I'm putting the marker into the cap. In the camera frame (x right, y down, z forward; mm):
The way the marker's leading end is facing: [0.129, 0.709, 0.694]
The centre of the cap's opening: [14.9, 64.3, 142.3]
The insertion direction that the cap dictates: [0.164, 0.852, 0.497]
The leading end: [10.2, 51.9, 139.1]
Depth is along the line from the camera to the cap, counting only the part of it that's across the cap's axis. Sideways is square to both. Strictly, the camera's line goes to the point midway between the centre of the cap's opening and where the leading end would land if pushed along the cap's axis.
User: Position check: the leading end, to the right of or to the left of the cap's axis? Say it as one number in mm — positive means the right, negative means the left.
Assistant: -2.4
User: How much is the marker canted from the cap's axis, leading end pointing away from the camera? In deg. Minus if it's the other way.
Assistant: 14.1
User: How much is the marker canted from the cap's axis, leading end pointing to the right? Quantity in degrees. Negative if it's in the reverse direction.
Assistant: -0.6
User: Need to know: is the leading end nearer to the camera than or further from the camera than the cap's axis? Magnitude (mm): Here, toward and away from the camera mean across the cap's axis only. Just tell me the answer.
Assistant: 3.7 mm further
